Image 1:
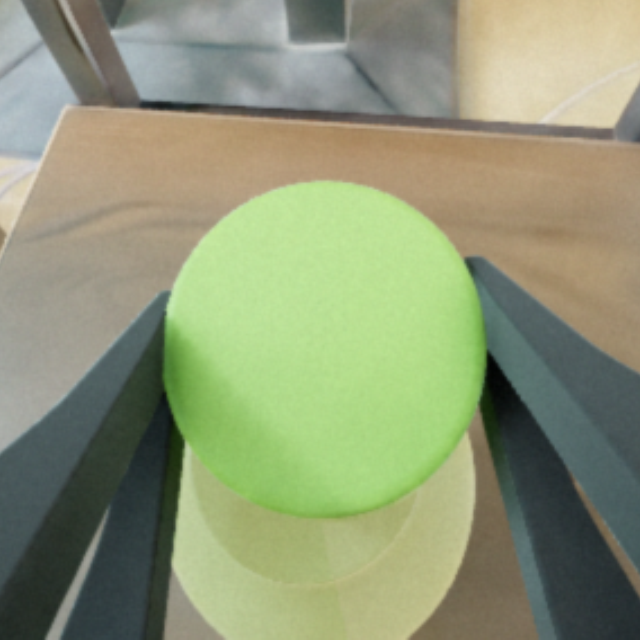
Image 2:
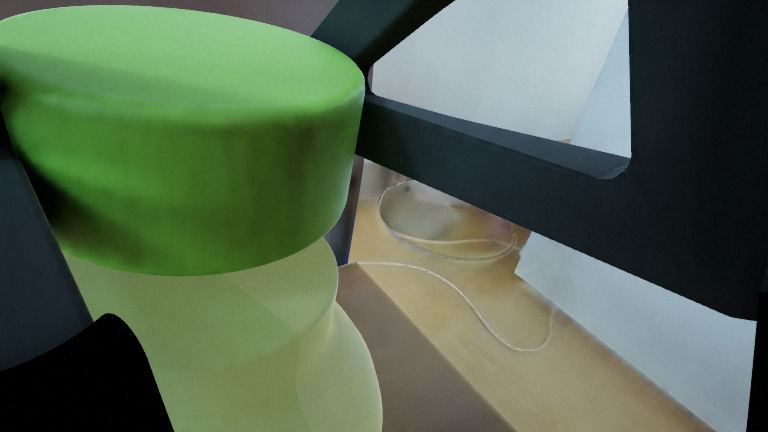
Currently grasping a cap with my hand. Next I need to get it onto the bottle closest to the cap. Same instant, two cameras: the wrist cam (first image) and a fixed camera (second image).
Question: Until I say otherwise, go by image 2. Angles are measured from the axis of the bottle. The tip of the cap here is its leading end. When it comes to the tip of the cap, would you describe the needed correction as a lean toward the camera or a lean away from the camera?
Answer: Toward
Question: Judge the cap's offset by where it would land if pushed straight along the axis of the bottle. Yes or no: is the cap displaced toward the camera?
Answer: No
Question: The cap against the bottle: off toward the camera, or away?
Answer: away
